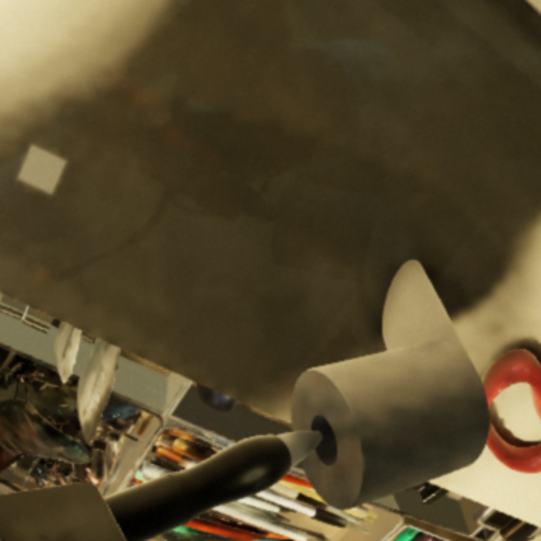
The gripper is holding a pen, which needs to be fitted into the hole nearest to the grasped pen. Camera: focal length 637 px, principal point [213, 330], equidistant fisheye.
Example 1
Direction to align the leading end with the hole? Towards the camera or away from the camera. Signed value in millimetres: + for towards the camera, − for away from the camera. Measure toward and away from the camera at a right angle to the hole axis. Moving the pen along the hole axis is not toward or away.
0
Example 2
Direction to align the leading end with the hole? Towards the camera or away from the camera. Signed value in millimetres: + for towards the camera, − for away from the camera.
0
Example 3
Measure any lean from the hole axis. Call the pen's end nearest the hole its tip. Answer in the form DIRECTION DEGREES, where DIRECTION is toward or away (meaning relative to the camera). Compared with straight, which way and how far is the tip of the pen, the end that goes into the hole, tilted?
away 19.4
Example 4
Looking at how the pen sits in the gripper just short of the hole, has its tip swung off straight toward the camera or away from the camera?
Its tip has swung 19.4° away from the camera.
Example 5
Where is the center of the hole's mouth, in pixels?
[323, 440]
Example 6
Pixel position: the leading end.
[319, 435]
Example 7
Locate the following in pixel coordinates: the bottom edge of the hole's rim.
[330, 465]
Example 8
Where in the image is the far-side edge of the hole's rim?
[313, 443]
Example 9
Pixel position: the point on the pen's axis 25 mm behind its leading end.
[250, 466]
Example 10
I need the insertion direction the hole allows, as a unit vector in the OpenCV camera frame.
[0.93, -0.17, 0.32]
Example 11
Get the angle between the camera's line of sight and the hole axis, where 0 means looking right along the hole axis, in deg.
63.9
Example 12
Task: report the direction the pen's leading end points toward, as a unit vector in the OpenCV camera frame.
[0.76, -0.18, 0.63]
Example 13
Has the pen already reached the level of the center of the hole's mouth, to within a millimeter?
Yes
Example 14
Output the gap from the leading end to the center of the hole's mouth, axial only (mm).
1
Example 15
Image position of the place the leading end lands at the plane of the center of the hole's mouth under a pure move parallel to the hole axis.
[321, 435]
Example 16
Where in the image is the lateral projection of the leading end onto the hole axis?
[321, 441]
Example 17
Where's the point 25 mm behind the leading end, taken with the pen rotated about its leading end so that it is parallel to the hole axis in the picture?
[231, 458]
